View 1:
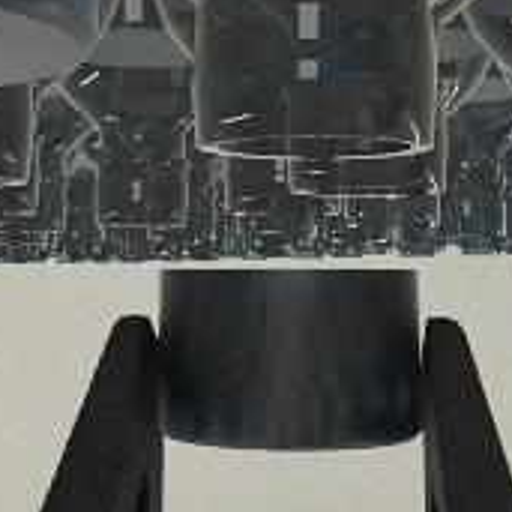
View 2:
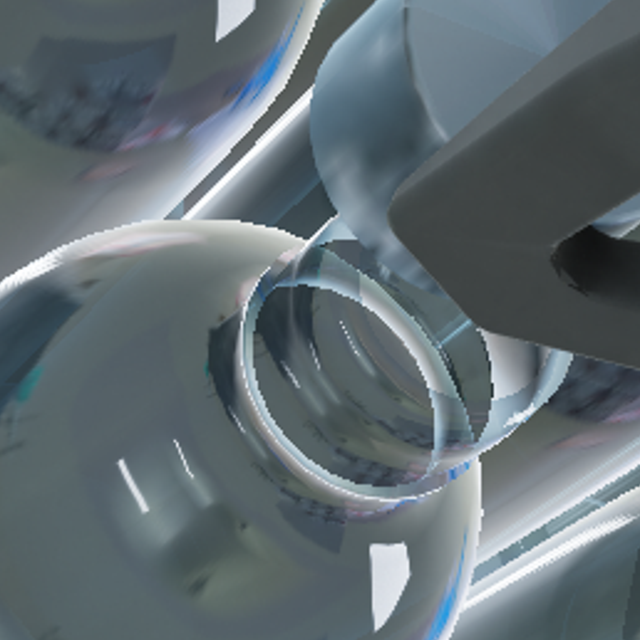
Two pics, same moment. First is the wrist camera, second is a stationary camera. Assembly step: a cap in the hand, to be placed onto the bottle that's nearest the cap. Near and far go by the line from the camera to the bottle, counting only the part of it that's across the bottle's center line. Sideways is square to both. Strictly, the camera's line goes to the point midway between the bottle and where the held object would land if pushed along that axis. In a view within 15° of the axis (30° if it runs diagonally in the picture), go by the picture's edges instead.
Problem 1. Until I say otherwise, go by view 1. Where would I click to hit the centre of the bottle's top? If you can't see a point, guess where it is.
(314, 148)
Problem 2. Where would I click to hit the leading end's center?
(288, 269)
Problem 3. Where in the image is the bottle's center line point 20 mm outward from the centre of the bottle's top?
(315, 348)
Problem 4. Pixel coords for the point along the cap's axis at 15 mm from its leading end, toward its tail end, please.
(289, 413)
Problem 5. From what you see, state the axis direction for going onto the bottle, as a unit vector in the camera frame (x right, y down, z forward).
[0.01, -0.98, 0.21]
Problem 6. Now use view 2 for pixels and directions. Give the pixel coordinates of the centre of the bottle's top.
(458, 296)
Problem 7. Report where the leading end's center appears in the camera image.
(456, 154)
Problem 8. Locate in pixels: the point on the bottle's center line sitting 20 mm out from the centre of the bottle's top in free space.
(577, 202)
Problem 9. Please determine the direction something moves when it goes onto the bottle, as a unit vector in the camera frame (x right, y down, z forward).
[-0.42, 0.35, 0.84]
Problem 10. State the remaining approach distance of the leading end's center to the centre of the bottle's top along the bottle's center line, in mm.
12.3 mm
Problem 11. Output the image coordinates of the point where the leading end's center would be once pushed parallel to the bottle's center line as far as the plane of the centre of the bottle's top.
(388, 214)
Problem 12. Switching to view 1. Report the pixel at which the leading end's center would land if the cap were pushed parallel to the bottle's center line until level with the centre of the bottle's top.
(287, 156)
